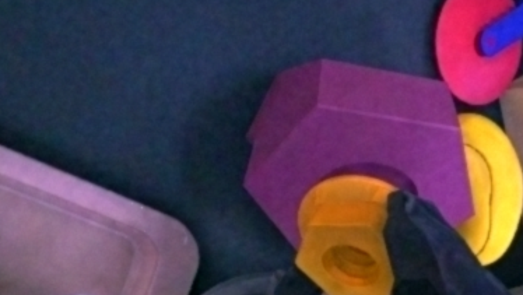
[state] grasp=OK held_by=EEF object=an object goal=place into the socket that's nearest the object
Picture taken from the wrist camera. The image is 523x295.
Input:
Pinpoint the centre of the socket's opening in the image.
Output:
(365, 202)

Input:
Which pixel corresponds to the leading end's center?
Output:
(363, 230)

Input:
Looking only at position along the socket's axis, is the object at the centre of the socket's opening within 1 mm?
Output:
no

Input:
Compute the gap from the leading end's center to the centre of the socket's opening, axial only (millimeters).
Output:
27.5 mm

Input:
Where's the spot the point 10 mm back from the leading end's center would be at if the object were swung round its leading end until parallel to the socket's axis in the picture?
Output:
(364, 263)

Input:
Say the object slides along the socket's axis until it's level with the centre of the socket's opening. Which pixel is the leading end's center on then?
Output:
(362, 159)

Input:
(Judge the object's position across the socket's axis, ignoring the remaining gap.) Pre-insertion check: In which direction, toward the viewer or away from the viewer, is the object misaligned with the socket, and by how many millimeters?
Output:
Toward the viewer, 19.6 mm

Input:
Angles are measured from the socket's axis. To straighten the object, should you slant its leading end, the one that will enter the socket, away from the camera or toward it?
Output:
toward

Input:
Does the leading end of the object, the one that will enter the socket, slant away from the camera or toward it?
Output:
away

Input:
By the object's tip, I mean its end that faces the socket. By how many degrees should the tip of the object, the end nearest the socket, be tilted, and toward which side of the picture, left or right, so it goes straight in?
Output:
15° to the left

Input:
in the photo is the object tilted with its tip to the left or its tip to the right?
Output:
right
